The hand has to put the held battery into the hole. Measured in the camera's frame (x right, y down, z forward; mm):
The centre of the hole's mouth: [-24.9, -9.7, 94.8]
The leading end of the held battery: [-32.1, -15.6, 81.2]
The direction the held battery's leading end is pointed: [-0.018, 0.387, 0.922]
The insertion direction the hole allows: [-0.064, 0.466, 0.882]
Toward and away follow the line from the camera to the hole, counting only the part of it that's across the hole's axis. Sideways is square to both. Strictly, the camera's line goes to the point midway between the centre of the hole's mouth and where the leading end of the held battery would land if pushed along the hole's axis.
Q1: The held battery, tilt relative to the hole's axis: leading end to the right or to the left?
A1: Right
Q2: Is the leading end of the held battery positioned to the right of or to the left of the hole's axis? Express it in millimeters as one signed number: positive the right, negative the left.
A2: -7.9
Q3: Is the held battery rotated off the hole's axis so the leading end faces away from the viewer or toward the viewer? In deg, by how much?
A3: Away, 4°
